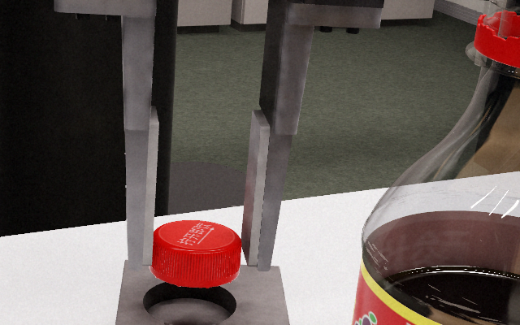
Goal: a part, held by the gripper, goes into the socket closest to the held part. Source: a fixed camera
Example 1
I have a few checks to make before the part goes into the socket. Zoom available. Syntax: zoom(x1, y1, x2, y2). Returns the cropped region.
zoom(130, 165, 290, 325)
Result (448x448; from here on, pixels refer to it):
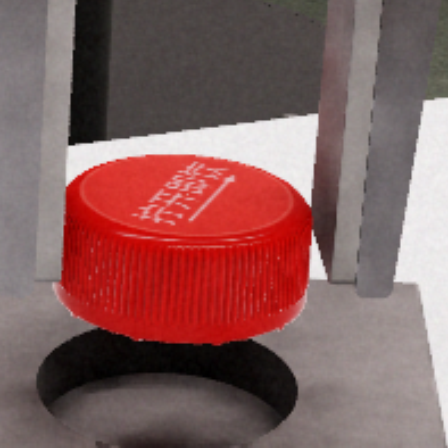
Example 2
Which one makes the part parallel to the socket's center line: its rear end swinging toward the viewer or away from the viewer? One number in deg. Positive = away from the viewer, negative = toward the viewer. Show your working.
Lower end at [180, 293]
10 mm back along its center line: [185, 214]
If it were straight, that would be at [184, 216]
The difference has a component of 2.7 px away from the viewer
At about 3.84 px/mm, that's 2.7 / 3.84 = 0.7 mm
Its rear end leans asin(0.7 / 10) = 4° that way, so its lower end points toward the viewer
So: -4
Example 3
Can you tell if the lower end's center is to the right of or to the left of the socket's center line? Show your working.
Lower end at [180, 293], socket at [167, 383]
Gap along the axis ≈ 14.6 mm
Pushed straight in, it lands at [173, 401]
Its miss has a component of 6.8 px to the right
Scale that way ≈ 8.33 px/mm
Offset = 6.8 / 8.33 = 0.8 mm
So: Right
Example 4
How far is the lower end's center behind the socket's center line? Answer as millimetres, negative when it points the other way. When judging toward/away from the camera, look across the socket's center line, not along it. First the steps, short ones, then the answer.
Lower end at [180, 293], socket at [167, 383]
Gap along the axis ≈ 14.6 mm
Pushed straight in, it lands at [173, 401]
Its miss has a component of 17.3 px toward the viewer
Scale that way ≈ 4.24 px/mm
Offset = 17.3 / 4.24 = 4.1 mm
So: -4.1
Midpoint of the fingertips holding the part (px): [188, 252]
